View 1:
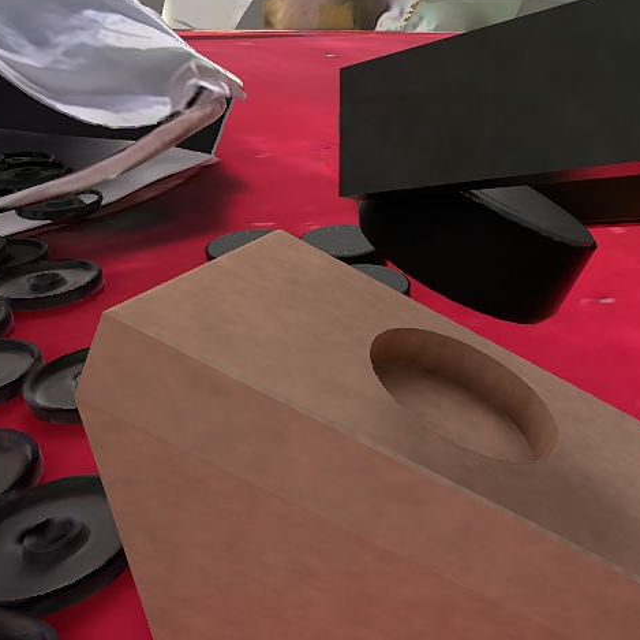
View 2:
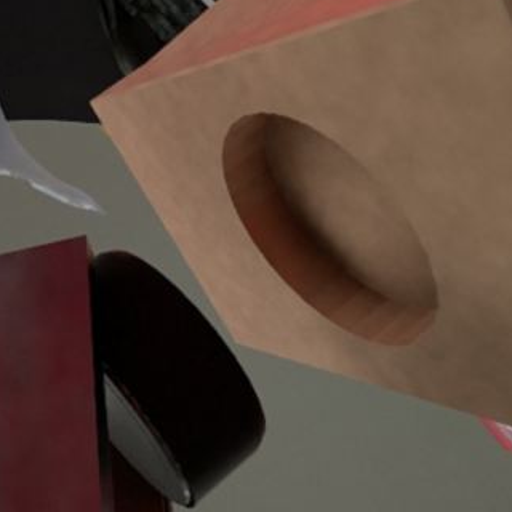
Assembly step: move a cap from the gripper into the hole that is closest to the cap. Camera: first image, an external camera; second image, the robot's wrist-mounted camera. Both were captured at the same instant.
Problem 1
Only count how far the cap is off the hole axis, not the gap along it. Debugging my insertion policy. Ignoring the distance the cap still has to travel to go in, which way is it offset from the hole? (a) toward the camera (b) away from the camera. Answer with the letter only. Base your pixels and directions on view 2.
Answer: b
